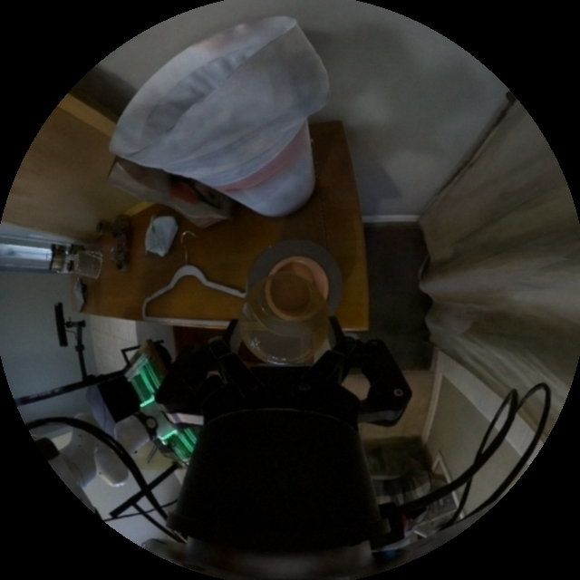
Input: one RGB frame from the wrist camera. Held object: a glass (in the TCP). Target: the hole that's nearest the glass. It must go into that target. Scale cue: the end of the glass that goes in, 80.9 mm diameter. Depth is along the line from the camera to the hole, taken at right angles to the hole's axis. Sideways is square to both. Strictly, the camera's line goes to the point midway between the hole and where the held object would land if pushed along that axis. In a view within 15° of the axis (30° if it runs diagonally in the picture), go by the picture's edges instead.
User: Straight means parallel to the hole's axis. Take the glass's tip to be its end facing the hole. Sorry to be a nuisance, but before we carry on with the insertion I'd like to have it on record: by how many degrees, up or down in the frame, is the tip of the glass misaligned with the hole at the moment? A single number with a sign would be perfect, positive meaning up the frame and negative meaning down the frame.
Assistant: +15°
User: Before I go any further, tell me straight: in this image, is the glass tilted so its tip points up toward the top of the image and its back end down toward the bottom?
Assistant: Yes
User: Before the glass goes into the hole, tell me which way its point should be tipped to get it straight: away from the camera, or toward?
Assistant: Toward
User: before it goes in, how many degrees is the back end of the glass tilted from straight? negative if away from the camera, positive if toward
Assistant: +7°
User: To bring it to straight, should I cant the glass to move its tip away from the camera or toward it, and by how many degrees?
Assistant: Tip toward the camera, 7°
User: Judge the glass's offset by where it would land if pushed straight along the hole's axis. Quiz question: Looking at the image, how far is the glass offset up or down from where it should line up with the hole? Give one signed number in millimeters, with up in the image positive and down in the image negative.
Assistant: -18.5 mm
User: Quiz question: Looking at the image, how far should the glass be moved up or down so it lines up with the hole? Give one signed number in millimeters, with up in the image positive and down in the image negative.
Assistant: +18.5 mm
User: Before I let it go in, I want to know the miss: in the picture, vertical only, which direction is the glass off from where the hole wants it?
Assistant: Down
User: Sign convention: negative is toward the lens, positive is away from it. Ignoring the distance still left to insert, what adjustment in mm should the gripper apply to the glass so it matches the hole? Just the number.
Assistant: 21.6
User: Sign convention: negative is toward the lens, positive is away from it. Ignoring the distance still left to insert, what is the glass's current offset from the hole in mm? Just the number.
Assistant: -21.6
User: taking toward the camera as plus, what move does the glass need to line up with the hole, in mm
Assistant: -21.6 mm
